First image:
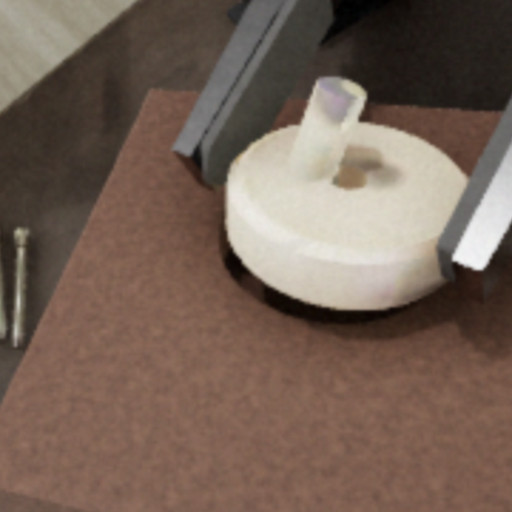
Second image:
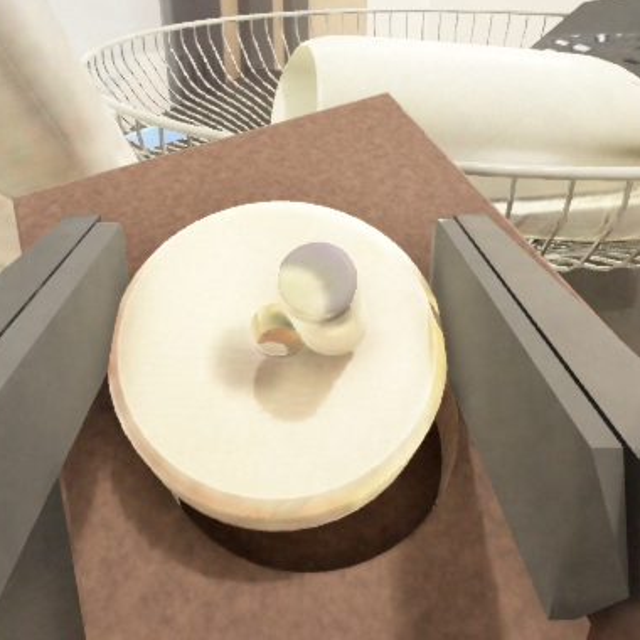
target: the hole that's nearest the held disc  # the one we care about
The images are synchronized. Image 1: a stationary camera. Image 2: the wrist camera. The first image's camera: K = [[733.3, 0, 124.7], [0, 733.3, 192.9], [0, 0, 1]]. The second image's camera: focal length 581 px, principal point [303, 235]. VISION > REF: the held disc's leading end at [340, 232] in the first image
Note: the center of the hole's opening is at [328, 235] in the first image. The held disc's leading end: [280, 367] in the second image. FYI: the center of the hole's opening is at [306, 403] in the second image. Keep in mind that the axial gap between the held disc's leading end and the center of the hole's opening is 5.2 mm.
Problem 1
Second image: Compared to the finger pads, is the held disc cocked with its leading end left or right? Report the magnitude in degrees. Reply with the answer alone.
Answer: 0 degrees

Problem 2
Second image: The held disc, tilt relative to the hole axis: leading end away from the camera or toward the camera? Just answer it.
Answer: Away

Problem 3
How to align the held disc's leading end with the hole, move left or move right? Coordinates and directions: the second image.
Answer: Right

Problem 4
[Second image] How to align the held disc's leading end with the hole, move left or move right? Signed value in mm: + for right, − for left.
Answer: +3.6

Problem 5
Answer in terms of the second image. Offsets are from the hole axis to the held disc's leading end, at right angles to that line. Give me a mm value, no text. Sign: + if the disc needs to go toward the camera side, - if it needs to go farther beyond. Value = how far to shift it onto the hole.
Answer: 3.0
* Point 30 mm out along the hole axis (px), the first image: [338, 106]
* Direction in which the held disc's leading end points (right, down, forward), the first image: [0.07, 0.81, 0.59]
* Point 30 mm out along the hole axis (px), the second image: [306, 273]
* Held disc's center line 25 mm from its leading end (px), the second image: [276, 273]
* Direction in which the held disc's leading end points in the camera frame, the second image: [-0.02, 0.57, 0.82]
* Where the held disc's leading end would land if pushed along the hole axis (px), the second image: [281, 385]
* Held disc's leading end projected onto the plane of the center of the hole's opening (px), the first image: [338, 252]

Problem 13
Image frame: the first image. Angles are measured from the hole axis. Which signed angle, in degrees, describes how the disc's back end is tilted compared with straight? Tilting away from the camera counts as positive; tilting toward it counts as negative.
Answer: +6°
